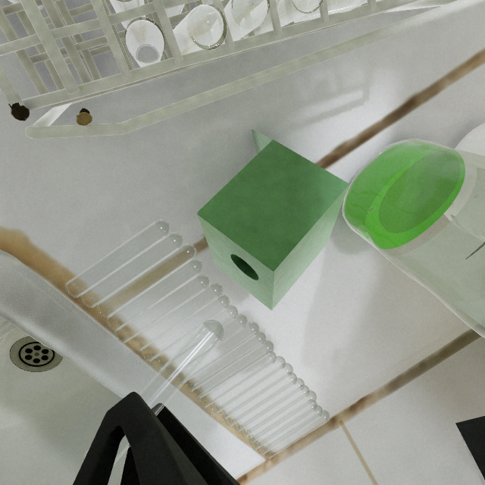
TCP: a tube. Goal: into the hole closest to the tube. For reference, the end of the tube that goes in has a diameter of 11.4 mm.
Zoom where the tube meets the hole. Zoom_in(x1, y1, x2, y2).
zoom_in(160, 240, 350, 430)
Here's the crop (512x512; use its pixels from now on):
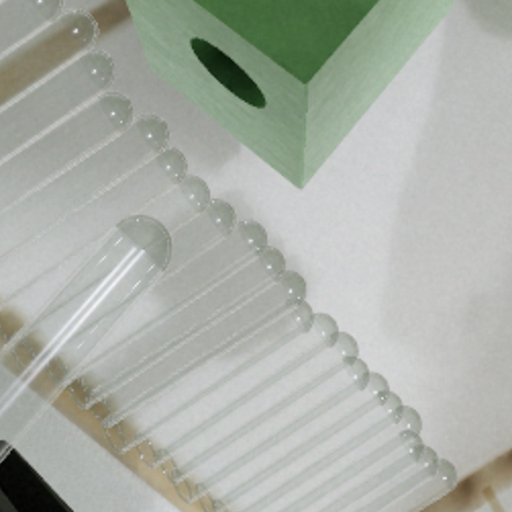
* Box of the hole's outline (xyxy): [190, 38, 266, 108]
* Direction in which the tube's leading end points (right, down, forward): [0.66, -0.69, 0.31]
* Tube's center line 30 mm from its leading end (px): [34, 368]
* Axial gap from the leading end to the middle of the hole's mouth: 25.4 mm

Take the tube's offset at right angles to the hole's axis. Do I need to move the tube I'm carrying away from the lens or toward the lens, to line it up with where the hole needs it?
I need to move it toward the lens.
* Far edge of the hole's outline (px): [220, 83]
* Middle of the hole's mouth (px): [227, 73]

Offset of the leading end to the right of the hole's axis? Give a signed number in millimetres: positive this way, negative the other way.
8.5

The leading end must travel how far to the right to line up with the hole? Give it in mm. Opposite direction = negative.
-8.5
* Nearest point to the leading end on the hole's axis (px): [126, 185]
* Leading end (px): [162, 222]
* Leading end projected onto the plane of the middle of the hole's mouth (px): [258, 112]
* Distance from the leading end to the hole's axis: 10.3 mm
